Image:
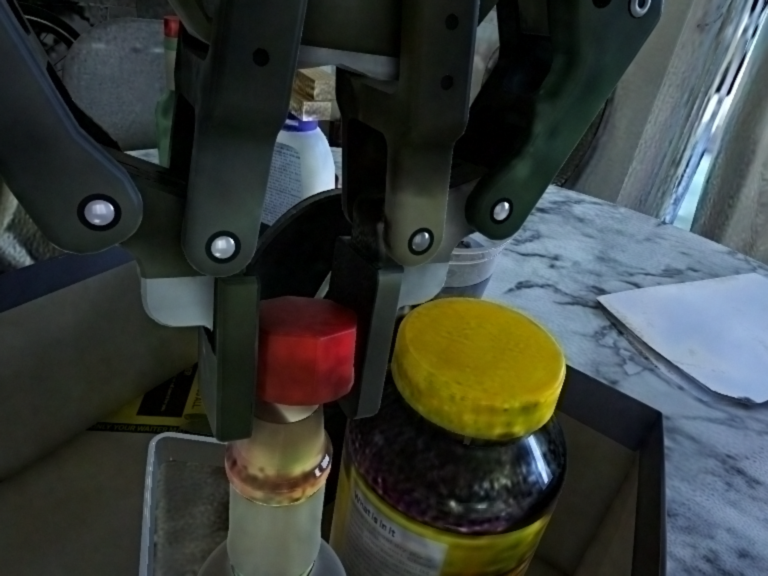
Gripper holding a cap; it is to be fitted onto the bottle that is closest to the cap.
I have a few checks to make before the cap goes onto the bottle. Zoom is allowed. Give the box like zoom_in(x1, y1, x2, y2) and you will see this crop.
zoom_in(200, 300, 400, 500)
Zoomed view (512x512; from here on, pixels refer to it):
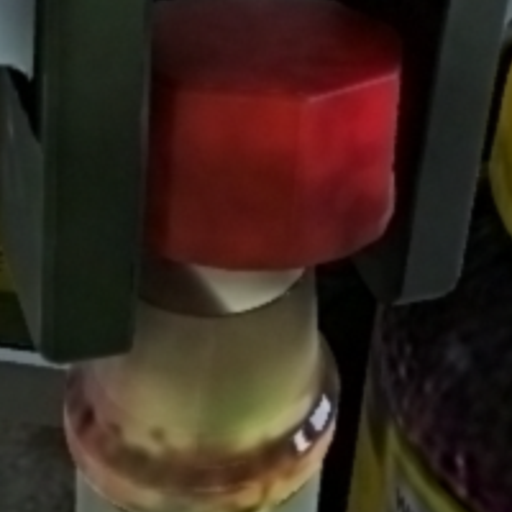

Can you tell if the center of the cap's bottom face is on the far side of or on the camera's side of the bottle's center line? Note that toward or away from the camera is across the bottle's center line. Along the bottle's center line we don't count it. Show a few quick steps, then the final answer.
Bottom at (249, 199), bottle at (212, 242)
Gap along the axis ≈ 9.2 mm
Pushed straight on, it lands at (244, 278)
Its miss has a component of 34.7 px towards the camera
Scale that way ≈ 8.0 px/mm
Offset = 34.7 / 8.0 = 4.3 mm
Answer: Camera's side

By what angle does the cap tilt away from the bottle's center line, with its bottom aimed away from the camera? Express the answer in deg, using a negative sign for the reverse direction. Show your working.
If it were straight, the cap would be seen about 48° from end-on
It's seen about 64° from end-on
Its back end leans 64 - 48 = 16° away from the camera, so its bottom points towards the camera
Answer: -16

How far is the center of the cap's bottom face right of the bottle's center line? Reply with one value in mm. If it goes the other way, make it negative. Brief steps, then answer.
Bottom at (249, 199), bottle at (212, 242)
Gap along the axis ≈ 9.2 mm
Pushed straight on, it lands at (244, 278)
Its miss has a component of 33.8 px right
Scale that way ≈ 11.43 px/mm
Offset = 33.8 / 11.43 = 3.0 mm
Answer: 3.0

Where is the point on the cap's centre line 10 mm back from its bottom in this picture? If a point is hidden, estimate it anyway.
(256, 88)

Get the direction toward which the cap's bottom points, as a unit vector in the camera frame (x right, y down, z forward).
[-0.09, 0.95, 0.29]

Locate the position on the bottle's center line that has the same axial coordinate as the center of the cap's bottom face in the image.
(216, 164)

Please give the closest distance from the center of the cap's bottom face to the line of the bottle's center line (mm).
5.3 mm
